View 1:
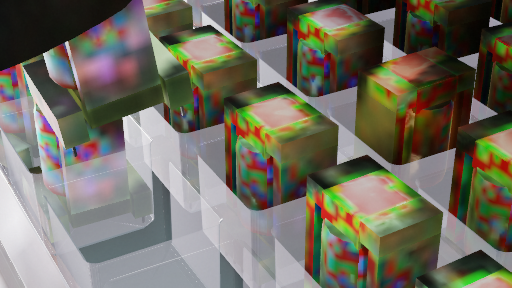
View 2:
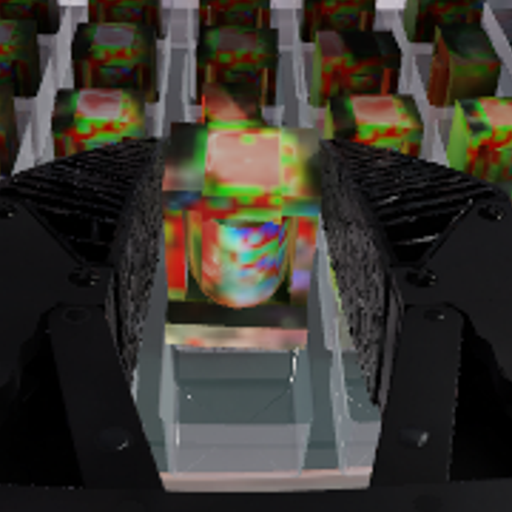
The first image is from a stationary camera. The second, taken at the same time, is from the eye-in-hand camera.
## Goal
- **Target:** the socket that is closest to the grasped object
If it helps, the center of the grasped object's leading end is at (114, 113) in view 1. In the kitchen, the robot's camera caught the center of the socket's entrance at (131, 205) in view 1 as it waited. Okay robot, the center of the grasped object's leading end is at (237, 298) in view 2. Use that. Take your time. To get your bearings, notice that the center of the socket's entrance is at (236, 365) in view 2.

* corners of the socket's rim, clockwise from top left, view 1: (40, 189), (166, 153), (226, 221), (88, 266)
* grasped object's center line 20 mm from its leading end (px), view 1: (97, 48)
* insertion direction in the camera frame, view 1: [0.01, 0.85, 0.52]
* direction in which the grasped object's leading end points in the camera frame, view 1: [0.13, 0.81, 0.57]
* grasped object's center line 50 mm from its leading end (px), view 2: (243, 164)
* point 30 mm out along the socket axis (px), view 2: (239, 293)
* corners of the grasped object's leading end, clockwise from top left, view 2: (189, 248), (289, 252), (290, 352), (180, 348)
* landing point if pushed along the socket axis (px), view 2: (234, 371)
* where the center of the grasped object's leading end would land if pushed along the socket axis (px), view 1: (123, 206)

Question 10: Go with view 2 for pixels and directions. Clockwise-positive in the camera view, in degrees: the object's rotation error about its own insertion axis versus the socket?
2°

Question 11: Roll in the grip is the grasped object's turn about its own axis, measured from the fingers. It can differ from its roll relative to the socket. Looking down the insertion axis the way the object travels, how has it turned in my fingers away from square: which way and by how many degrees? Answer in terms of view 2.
Clockwise, 2 degrees

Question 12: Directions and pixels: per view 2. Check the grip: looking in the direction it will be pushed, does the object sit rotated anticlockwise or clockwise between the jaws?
It sits rotated clockwise between the jaws.

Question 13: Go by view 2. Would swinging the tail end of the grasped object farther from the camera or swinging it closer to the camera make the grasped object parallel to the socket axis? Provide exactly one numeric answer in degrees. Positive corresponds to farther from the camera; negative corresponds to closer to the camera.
8

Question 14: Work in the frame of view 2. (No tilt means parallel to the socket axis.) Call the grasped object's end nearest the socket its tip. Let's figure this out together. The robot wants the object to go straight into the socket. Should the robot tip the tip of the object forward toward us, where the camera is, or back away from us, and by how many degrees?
Forward toward us, 8 degrees.

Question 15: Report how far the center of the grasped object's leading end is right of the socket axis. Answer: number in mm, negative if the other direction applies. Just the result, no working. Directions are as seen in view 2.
-0.5

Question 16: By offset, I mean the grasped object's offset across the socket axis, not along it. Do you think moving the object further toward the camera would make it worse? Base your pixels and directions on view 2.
Yes

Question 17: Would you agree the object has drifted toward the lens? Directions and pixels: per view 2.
Yes

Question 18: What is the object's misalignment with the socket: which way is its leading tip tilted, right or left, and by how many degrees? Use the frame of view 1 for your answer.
Right, 8 degrees

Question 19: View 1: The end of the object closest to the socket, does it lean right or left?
It leans right.
